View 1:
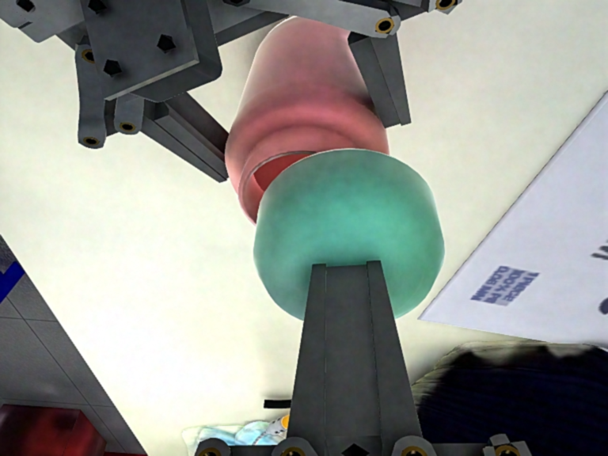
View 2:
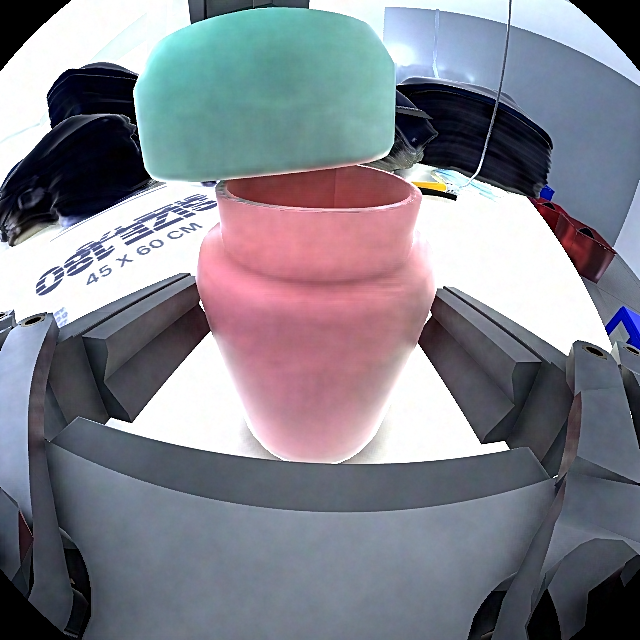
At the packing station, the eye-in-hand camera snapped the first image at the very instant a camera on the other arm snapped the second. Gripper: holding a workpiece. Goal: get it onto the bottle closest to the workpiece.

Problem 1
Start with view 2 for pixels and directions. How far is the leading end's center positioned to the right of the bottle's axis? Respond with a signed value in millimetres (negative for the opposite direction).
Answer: -14.9
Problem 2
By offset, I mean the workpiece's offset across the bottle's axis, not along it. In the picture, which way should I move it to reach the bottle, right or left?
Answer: right
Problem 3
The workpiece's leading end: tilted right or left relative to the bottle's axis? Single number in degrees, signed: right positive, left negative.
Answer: +3
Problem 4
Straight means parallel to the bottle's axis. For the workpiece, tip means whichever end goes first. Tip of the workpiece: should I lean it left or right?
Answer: Left.
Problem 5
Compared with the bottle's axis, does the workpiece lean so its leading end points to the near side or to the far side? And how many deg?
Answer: far side, 3 deg
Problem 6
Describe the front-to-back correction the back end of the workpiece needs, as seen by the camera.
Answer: Leaning away from the camera
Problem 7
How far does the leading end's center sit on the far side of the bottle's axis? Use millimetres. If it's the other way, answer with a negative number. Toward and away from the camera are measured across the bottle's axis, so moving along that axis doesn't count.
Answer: +11.1
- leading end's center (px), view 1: x=345, y=218
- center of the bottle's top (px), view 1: x=303, y=200
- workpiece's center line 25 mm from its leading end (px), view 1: x=347, y=261
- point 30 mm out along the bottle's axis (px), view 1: x=298, y=252
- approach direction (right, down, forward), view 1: [0.06, -0.72, 0.70]
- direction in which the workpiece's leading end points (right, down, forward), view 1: [0.05, -0.67, 0.74]
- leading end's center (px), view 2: x=267, y=146
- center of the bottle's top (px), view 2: x=318, y=177
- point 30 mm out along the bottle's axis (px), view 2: x=322, y=72
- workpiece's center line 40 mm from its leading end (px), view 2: x=259, y=22
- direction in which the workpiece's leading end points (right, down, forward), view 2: [0.01, 0.69, 0.72]
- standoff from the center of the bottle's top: 8.0 mm
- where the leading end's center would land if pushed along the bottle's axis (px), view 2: x=267, y=170
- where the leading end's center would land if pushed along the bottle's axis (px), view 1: x=345, y=205
